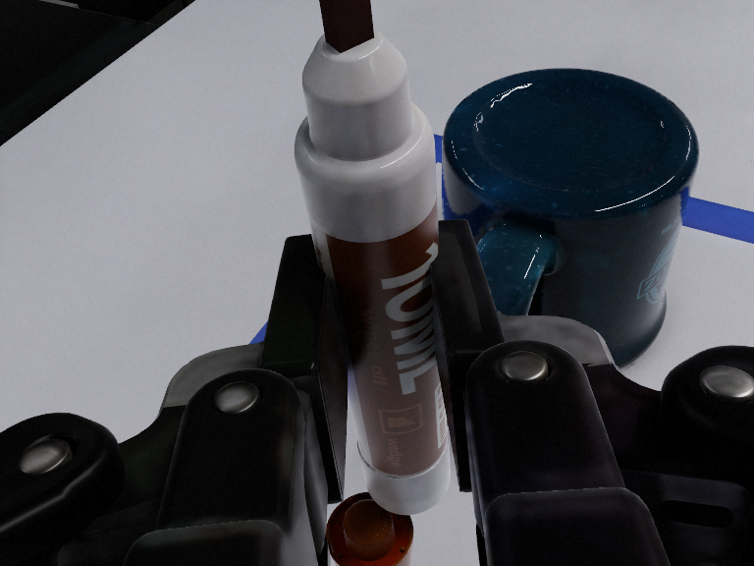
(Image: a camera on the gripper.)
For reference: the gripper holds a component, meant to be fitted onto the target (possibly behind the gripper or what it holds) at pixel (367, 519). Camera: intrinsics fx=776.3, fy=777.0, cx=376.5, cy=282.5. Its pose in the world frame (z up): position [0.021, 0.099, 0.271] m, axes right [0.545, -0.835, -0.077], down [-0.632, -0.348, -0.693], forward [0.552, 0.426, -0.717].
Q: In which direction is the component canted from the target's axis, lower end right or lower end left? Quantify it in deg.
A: right, 1°
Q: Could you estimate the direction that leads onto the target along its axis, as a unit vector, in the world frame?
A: [0.00, 0.00, -1.00]
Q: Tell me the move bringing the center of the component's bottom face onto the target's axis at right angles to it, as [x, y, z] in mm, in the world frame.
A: [-11.3, 3.2, 0.0]
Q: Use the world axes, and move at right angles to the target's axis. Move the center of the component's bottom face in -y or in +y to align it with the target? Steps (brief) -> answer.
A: Move right ≈ -9.7 mm, along [0.64, -0.77, 0.00]
Move away from the camera ≈ -6.6 mm, along [0.77, 0.64, 0.00]
y: -9.7 × -0.77 + -6.6 × 0.64 = 3.2 mm
So: +y
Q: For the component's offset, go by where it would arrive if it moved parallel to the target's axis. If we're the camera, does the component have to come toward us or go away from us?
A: toward us
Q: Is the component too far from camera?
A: Yes
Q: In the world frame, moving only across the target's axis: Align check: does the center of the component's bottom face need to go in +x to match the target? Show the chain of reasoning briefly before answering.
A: Move right ≈ -9.7 mm, along [0.64, -0.77, 0.00]
Move away from the camera ≈ -6.6 mm, along [0.77, 0.64, 0.00]
x: -9.7 × 0.64 + -6.6 × 0.77 = -11.3 mm
So: no
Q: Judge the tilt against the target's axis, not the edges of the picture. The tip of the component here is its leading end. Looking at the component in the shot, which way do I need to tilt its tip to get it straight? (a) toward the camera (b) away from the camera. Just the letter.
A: a
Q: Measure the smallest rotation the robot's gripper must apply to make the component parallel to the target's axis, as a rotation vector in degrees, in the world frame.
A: [-1, 4, 0]
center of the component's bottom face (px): [407, 475]
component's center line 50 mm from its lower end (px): [389, 334]
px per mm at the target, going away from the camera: 4.5
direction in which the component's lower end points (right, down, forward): [0.09, 0.64, 0.76]
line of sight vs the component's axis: 26°
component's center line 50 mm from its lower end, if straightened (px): [392, 318]
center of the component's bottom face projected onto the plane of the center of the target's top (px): [408, 484]
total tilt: 4°
